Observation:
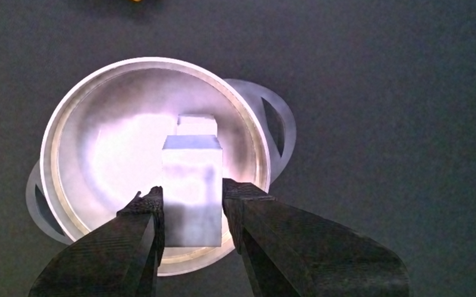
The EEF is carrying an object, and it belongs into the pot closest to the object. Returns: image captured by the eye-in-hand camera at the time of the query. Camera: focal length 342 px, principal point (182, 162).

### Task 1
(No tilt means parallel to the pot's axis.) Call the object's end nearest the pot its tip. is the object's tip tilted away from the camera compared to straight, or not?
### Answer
yes

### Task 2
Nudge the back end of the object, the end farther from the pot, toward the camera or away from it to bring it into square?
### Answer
Away from it

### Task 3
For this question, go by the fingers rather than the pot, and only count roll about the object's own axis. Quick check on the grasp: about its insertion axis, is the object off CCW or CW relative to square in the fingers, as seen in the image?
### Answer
CW

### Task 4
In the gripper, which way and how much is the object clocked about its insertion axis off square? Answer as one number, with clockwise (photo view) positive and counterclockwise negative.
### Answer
3°

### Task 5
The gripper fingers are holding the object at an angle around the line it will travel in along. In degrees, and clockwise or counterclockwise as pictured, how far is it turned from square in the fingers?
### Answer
3 degrees, clockwise

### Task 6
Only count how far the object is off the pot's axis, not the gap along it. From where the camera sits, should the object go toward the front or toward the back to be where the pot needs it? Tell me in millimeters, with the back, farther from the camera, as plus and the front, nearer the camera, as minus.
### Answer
+8 mm

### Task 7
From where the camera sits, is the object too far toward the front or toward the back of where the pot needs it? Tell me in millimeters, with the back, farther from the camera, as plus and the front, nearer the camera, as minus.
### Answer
-8 mm

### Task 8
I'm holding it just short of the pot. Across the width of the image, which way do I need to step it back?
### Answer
To the left.

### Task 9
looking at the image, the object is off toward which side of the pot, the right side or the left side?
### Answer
the right side

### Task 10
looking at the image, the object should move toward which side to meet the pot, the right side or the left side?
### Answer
the left side
